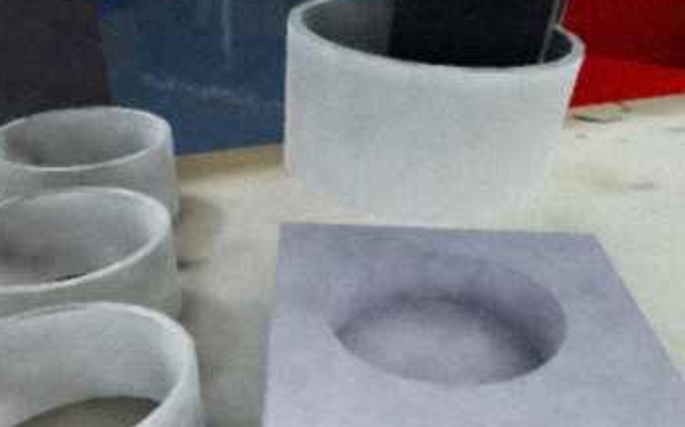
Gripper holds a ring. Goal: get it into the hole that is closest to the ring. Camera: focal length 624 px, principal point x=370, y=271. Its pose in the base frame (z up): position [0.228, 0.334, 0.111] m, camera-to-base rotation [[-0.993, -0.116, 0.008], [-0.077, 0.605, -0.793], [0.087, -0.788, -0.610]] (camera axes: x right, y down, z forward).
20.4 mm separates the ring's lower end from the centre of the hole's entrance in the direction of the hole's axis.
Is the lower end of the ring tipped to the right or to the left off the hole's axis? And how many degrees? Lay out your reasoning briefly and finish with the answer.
Lower end at x=415, y=165
10 mm back along its center line: x=428, y=93
If it were straight, that would be at x=426, y=92
The difference has a component of 1.4 px to the right
At about 8.16 px/mm, that's 1.4 / 8.16 = 0.2 mm
Its top leans asin(0.2 / 10) = 1° that way, so its lower end points to the left
Answer: left, 1 degree
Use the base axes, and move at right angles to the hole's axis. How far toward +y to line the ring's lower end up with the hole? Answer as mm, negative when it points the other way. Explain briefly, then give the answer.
Move to the right ≈ 7.9 mm, along [-0.99, 0.10, 0.00]
Move away from the viewer ≈ -3.7 mm, along [-0.10, -0.99, 0.00]
y: 7.9 × 0.1 + -3.7 × -0.99 = 4.5 mm
Answer: 4.5
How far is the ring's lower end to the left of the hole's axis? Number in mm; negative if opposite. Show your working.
Lower end at x=415, y=165, hole at x=447, y=310
Gap along the axis ≈ 20.4 mm
Pushed straight in, it lands at x=398, y=285
Its miss has a component of 52.8 px to the left
Scale that way ≈ 6.72 px/mm
Offset = 52.8 / 6.72 = 7.9 mm
Answer: 7.9
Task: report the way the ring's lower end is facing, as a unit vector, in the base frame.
[0.02, 0.00, -1.00]
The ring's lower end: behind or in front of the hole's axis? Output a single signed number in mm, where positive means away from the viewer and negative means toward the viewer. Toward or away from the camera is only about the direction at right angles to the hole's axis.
3.7
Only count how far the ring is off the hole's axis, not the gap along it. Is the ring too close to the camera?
No.
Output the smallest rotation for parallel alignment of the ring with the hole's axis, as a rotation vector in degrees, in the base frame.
[0, 1, 0]
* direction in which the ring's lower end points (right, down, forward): [-0.10, 0.79, 0.61]
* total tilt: 1 degree
